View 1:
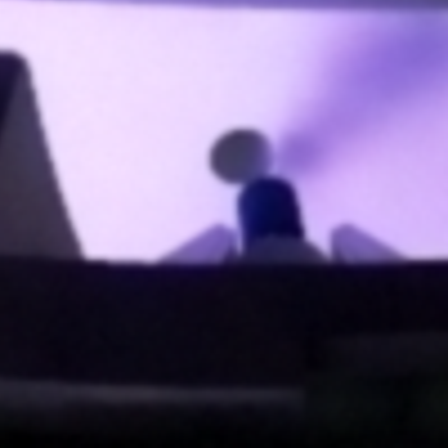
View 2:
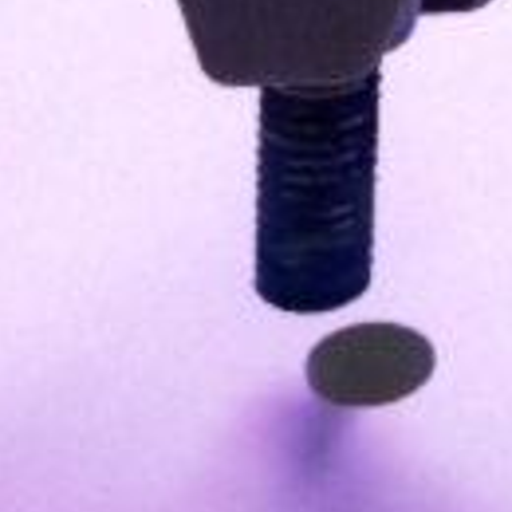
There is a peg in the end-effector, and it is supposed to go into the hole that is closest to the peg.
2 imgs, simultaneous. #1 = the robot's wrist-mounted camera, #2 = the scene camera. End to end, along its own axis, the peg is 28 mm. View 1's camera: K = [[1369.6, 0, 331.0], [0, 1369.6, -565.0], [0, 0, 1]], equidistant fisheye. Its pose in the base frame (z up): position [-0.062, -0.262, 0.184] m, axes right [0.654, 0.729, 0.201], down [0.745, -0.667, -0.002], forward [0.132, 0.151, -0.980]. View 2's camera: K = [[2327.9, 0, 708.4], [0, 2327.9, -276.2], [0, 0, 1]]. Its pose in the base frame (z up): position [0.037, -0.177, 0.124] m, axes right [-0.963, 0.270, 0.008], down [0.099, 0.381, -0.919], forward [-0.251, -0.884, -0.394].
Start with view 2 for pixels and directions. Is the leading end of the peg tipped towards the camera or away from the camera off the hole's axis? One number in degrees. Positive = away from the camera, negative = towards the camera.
-2
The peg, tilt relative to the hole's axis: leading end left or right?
left
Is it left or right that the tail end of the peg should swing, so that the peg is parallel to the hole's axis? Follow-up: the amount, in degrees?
5° left
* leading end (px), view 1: (266, 199)
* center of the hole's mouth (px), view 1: (243, 157)
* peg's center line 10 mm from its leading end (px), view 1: (273, 236)
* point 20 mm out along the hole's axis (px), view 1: (266, 234)
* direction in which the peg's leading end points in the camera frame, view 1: [-0.12, 0.05, 0.99]
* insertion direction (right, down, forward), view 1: [-0.20, 0.00, 0.98]
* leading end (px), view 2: (313, 283)
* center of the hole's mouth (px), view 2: (370, 362)
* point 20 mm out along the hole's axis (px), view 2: (355, 116)
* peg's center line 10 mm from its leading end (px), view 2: (317, 155)
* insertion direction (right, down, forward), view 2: [-0.01, 0.92, 0.39]
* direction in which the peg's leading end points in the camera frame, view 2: [-0.09, 0.93, 0.34]
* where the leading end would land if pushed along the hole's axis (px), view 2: (319, 367)
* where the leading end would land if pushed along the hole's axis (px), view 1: (258, 173)
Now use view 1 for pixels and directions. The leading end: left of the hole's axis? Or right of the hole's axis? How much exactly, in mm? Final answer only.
1.3 mm right
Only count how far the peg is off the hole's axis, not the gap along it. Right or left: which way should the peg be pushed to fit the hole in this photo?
It should be pushed to the left.
